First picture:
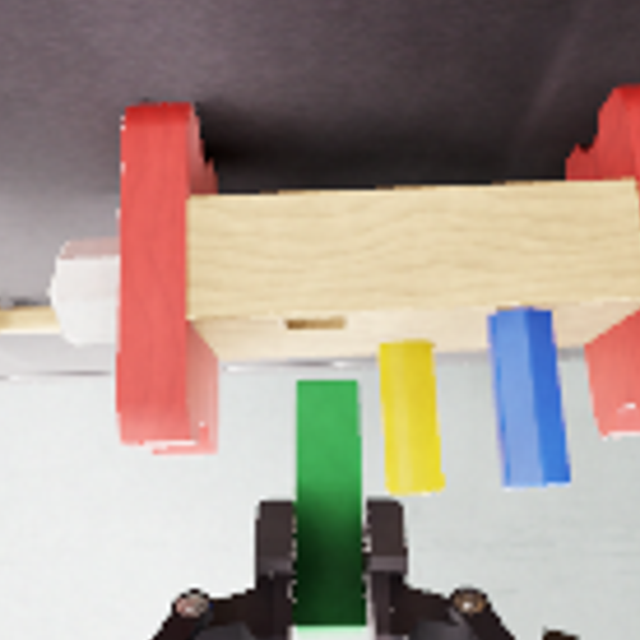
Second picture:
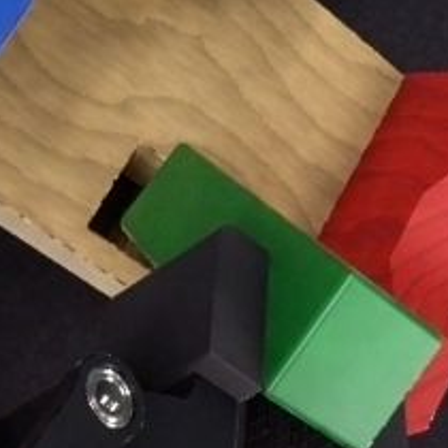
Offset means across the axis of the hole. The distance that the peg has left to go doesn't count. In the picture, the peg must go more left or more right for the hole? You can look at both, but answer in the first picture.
More left
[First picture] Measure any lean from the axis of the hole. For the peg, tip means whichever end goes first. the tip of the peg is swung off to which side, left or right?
right
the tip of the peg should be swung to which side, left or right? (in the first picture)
left
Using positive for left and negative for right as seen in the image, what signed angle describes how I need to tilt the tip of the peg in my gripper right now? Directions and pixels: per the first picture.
2°
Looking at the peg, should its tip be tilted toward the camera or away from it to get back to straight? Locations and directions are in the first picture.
toward
